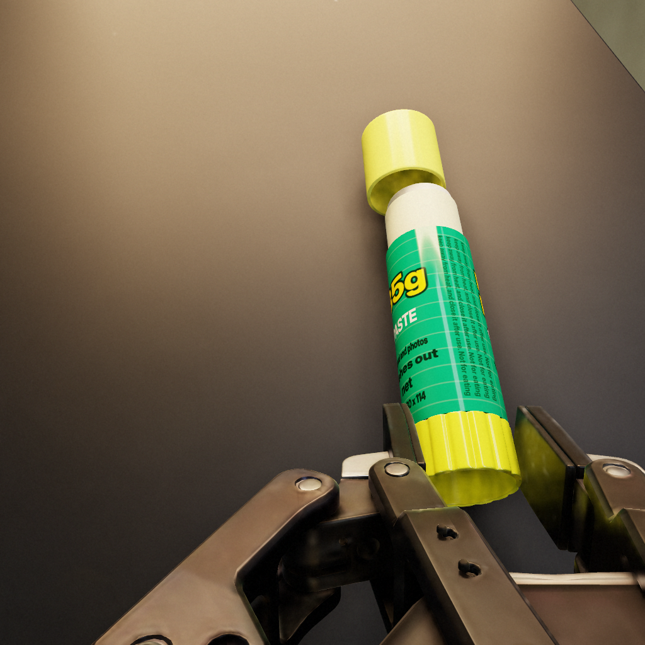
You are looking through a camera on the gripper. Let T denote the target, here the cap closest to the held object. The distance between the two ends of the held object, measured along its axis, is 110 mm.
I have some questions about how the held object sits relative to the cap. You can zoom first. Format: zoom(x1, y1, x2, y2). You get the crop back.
zoom(220, 90, 570, 440)
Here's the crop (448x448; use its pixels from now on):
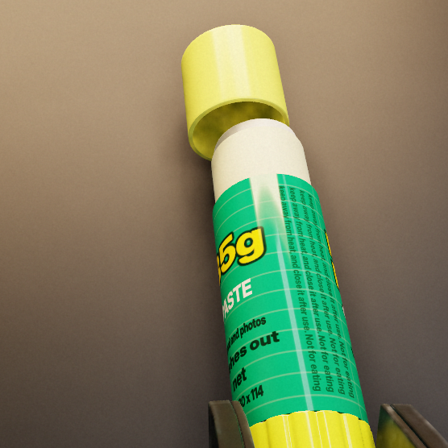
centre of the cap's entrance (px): (238, 133)
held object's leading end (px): (255, 149)
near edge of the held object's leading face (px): (250, 118)
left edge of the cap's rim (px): (192, 141)
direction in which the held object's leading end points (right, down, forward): [-0.02, -0.81, 0.58]

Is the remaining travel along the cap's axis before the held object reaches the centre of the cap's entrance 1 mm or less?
no
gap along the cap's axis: 5.8 mm
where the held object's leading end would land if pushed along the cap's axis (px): (252, 134)

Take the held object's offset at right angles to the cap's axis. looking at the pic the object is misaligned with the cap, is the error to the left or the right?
to the right

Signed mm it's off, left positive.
-4.1 mm

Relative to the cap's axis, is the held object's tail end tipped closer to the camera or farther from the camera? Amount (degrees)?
9° closer

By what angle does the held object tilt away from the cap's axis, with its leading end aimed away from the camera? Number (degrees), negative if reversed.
9

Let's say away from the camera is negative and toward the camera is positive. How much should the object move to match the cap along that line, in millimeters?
+1.7 mm

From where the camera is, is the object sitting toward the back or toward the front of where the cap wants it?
back
